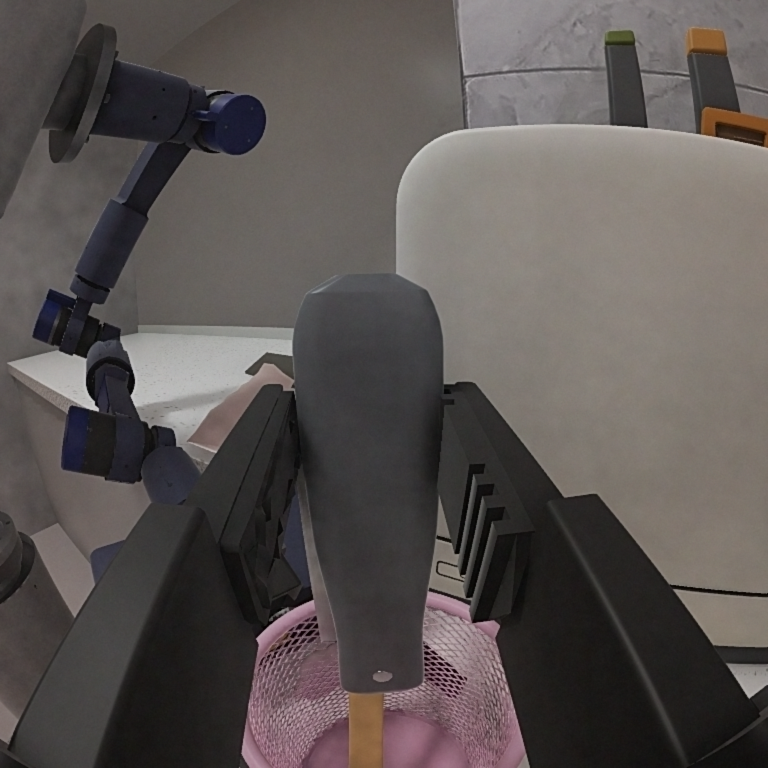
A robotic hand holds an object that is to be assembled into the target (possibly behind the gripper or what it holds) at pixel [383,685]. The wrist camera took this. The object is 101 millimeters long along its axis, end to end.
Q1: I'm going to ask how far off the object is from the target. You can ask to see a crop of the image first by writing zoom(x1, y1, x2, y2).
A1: zoom(80, 318, 530, 768)
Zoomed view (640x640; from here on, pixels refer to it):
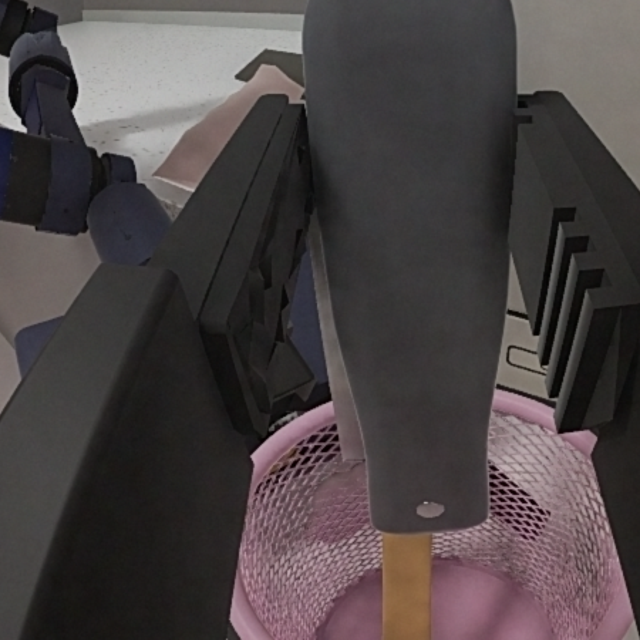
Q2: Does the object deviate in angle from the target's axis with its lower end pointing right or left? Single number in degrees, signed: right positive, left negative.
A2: +1
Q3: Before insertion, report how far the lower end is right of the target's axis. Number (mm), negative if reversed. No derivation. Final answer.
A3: 0
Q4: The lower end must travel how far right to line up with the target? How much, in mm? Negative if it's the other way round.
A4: 0
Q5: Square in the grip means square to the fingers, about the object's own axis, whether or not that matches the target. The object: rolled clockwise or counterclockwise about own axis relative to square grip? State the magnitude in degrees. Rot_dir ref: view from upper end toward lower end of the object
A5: counterclockwise, 1 degree
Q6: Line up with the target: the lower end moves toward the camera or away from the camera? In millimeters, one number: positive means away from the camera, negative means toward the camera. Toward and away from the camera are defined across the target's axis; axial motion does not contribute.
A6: 0
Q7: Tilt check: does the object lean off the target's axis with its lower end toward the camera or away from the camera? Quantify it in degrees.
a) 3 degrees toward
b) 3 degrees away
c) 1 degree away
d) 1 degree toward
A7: a
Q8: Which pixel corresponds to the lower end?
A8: (429, 520)
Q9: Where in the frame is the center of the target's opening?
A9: (431, 523)
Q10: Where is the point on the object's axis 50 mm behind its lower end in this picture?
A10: (419, 321)
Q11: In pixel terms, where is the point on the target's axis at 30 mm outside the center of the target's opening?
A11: (429, 432)
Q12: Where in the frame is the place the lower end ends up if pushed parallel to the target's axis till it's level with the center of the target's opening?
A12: (429, 525)
